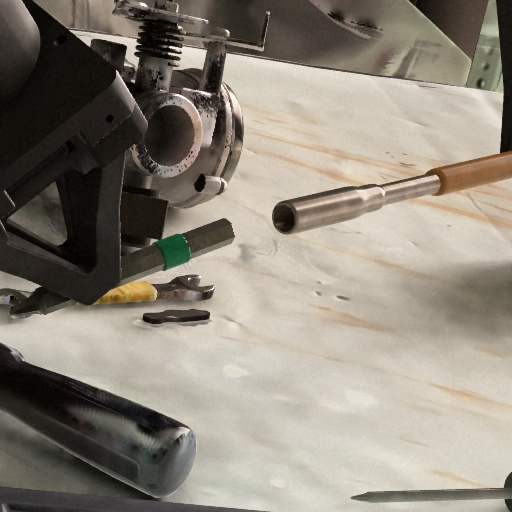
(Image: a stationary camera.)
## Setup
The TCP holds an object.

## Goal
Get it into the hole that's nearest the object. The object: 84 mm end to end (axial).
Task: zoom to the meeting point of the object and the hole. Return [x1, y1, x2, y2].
[160, 140, 350, 330]
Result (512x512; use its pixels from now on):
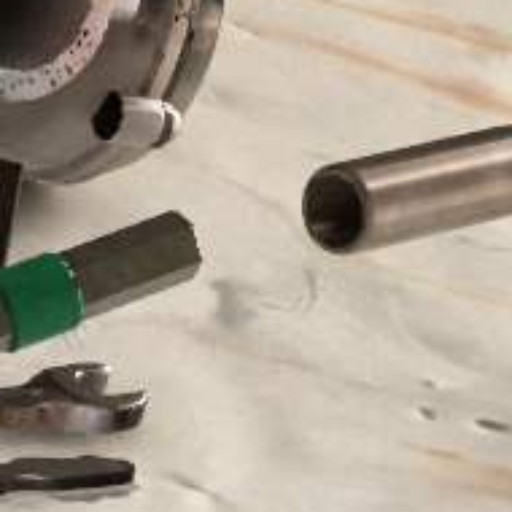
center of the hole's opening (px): (334, 211)
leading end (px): (188, 242)
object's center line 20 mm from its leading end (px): (52, 293)
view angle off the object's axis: 64.7°
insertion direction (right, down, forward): [0.66, -0.17, 0.73]
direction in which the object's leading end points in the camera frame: [0.84, -0.33, 0.43]
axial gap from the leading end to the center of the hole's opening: 32 mm
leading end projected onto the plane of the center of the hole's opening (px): (350, 203)
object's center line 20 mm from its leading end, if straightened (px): (79, 268)

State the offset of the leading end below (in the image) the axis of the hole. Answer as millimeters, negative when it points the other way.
-1

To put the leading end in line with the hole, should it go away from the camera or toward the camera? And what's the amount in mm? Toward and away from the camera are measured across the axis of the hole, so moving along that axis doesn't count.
away, 3 mm

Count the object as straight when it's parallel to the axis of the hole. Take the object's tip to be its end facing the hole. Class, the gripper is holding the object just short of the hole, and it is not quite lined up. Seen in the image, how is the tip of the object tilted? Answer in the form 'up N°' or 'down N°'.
up 6.6°

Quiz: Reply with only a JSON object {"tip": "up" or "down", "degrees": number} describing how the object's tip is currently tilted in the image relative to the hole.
{"tip": "up", "degrees": 6.6}

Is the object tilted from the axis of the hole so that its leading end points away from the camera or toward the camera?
toward

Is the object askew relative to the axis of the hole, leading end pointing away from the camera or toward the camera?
toward
